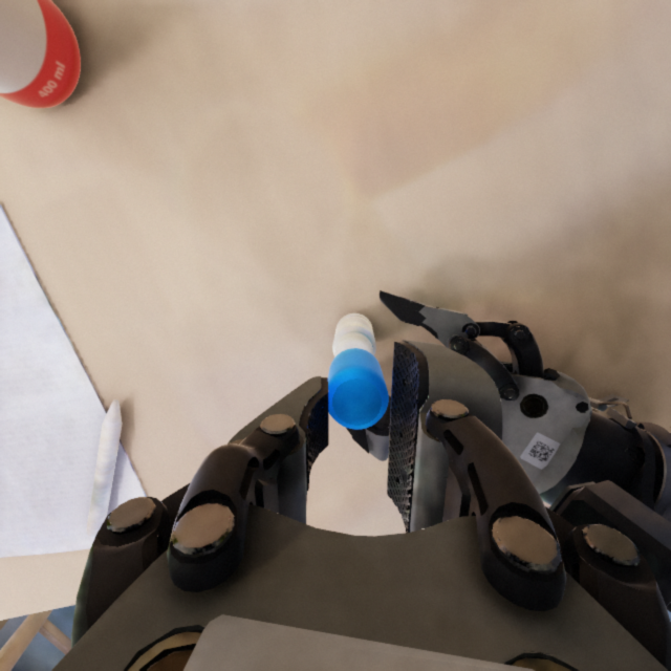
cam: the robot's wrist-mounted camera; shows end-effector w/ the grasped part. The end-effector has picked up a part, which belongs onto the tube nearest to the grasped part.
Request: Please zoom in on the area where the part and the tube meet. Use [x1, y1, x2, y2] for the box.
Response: [290, 320, 410, 440]
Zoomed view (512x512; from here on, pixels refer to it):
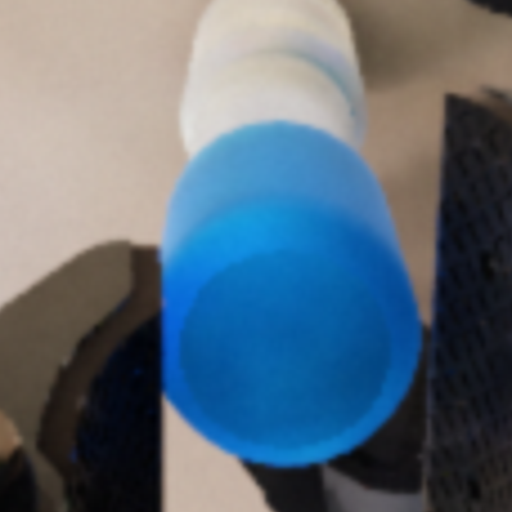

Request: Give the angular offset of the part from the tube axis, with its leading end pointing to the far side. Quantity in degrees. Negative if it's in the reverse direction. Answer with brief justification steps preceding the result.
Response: Leading end at [276, 227]
30 mm back along its center line: [283, 325]
If it were straight, that would be at [277, 347]
The difference has a component of 21.4 px to the near side
At about 10.08 px/mm, that's 21.4 / 10.08 = 2.1 mm
Its tail end leans asin(2.1 / 30) = 4° that way, so its leading end points to the far side
Answer: 4

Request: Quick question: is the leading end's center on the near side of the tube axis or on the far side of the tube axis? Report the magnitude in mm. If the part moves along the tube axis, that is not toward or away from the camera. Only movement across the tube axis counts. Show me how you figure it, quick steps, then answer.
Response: Leading end at [276, 227], tube at [274, 159]
Gap along the axis ≈ 25.4 mm
Pushed straight on, it lands at [276, 155]
Its miss has a component of 4.2 px to the near side
Scale that way ≈ 7.37 px/mm
Offset = 4.2 / 7.37 = 0.6 mm
Answer: 0.6 mm to the near side

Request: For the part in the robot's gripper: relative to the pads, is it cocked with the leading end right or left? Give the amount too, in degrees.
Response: 1° left
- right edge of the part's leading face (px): [389, 227]
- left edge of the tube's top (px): [188, 159]
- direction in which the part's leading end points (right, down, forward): [0.04, -0.19, 0.98]
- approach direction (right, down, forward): [0.05, -0.26, 0.97]
